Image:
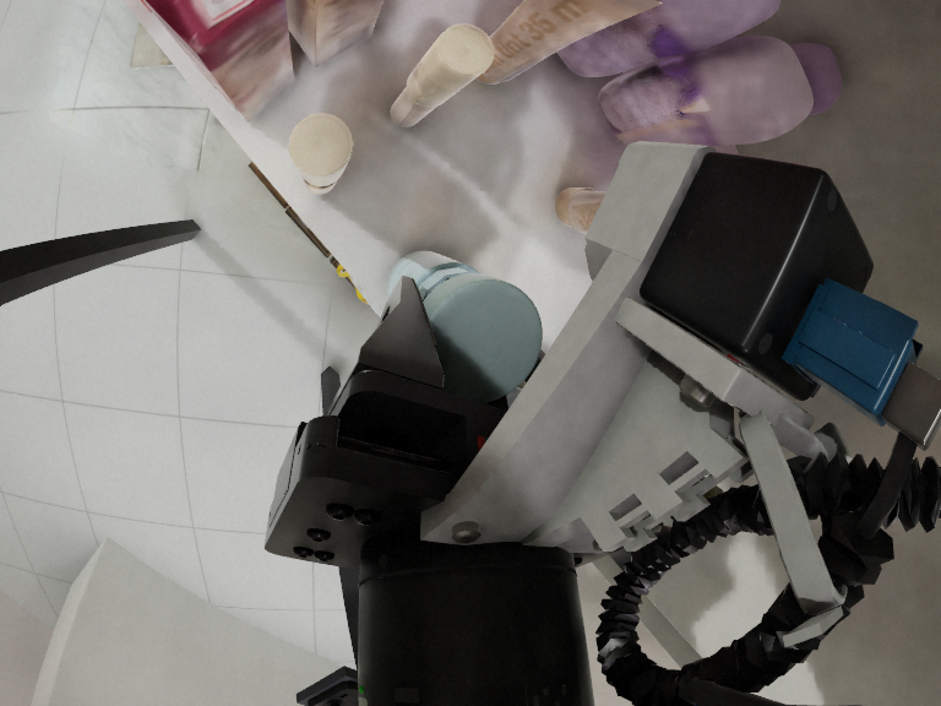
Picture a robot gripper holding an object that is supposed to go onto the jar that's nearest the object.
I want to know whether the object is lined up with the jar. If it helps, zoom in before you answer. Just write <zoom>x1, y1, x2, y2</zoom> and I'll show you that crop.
<zoom>370, 220, 570, 420</zoom>
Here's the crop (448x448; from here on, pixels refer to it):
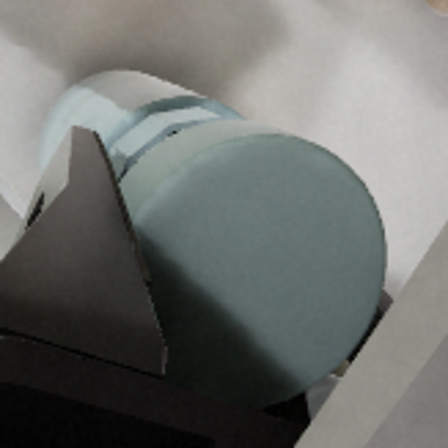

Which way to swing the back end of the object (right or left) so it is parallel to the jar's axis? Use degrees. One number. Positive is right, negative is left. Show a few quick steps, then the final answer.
Leading end at [224, 249]
10 mm back along its center line: [246, 268]
If it were straight, that would be at [247, 267]
The difference has a component of 0.3 px left
At about 6.36 px/mm, that's 0.3 / 6.36 = 0.0 mm
Its back end leans asin(0.0 / 10) = 0° that way
=> 0

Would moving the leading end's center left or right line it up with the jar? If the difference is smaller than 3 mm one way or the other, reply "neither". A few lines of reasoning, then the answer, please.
Leading end at [224, 249], jar at [204, 214]
Gap along the axis ≈ 23.2 mm
Pushed straight on, it lands at [180, 214]
Its miss has a component of 24.1 px left
Scale that way ≈ 5.32 px/mm
Offset = 24.1 / 5.32 = 4.5 mm
=> Right
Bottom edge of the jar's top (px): [205, 308]
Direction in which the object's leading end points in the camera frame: [-0.33, -0.32, 0.89]
